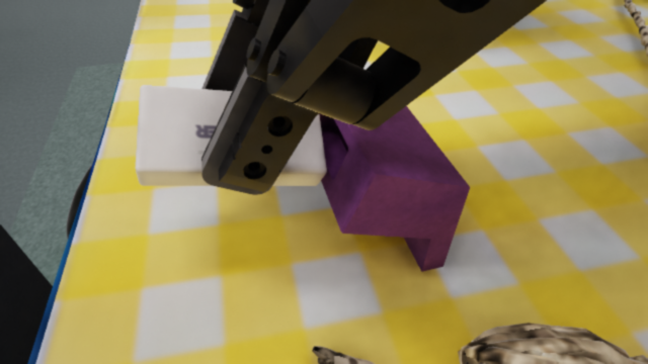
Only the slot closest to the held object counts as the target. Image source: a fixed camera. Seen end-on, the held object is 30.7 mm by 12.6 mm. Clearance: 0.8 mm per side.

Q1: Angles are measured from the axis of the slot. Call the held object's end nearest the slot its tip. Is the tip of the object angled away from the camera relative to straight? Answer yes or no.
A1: no

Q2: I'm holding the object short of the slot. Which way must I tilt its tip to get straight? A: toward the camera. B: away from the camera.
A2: B

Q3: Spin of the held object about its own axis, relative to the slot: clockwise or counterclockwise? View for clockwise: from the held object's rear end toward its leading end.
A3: clockwise

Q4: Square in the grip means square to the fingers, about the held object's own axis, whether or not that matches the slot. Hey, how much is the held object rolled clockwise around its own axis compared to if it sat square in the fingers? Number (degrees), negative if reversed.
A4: 25

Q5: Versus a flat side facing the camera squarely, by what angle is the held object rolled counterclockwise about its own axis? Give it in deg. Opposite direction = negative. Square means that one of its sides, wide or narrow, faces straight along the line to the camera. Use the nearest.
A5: 29

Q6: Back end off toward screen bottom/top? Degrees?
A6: Toward screen bottom, 7°

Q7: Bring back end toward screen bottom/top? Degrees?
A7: Toward screen top, 7°

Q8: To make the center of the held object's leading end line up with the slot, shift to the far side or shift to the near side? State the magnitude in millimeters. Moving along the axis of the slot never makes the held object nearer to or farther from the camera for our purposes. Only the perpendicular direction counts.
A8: near side, 1.5 mm

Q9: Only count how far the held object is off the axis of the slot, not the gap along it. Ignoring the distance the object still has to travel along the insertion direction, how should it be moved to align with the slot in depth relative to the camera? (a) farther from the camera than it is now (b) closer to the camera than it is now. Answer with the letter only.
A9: b

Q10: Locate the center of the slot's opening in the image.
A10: (328, 137)

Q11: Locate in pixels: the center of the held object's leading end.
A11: (318, 141)

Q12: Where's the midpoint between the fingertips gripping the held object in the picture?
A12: (235, 131)

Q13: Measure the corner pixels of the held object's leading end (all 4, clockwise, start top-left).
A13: (318, 95), (328, 173), (318, 187), (309, 114)

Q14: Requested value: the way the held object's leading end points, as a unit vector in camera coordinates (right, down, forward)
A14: [0.95, 0.00, 0.32]

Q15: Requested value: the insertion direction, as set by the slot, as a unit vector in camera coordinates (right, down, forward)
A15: [0.90, 0.11, 0.43]

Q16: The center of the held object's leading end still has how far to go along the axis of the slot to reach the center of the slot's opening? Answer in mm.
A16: 3.0 mm

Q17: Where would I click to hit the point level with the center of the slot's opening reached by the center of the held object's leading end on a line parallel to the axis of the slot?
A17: (325, 142)
